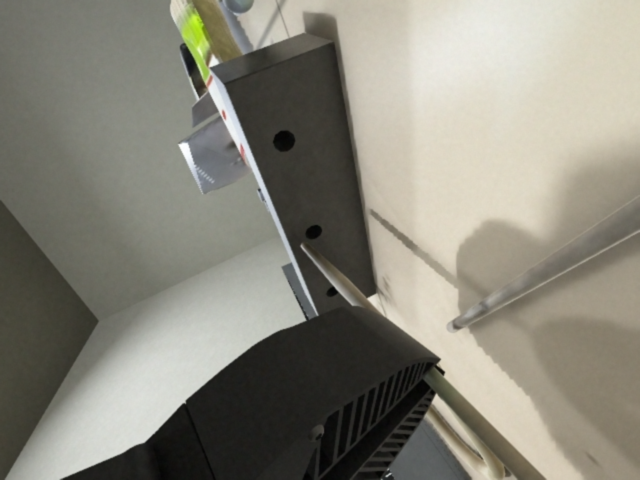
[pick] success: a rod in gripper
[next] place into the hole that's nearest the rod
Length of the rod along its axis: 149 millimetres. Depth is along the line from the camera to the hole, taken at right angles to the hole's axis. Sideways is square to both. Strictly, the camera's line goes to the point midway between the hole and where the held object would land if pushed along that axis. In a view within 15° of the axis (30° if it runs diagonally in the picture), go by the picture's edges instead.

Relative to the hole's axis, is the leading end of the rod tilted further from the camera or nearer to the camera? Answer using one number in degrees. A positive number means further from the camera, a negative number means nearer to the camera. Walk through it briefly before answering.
If it were straight, the rod would be seen about 43° from end-on
It's seen about 39° from end-on
Its rear end leans 43 - 39 = 4° nearer to the camera, so its leading end points further from the camera
Final answer: 4
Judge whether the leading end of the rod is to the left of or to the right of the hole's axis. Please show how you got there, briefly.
Leading end at (304, 245), hole at (313, 232)
Gap along the axis ≈ 3.6 mm
Pushed straight in, it lands at (301, 240)
Its miss has a component of 14.9 px to the left
Scale that way ≈ 1.95 px/mm
Offset = 14.9 / 1.95 = 7.6 mm
Final answer: Left
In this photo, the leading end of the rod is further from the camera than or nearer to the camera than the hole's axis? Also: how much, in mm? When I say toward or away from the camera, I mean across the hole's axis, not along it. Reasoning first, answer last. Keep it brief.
Leading end at (304, 245), hole at (313, 232)
Gap along the axis ≈ 3.6 mm
Pushed straight in, it lands at (301, 240)
Its miss has a component of 0.4 px further from the camera
Scale that way ≈ 1.44 px/mm
Offset = 0.4 / 1.44 = 0.3 mm
Final answer: 0.3 mm further
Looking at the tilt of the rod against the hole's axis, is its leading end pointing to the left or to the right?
Left
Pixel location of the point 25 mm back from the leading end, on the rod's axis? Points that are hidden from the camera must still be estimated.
(328, 270)
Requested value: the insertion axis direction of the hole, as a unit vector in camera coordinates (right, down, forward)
[-0.41, -0.57, 0.72]
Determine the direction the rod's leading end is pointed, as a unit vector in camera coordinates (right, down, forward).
[-0.47, -0.44, 0.77]
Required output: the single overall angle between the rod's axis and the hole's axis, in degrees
9
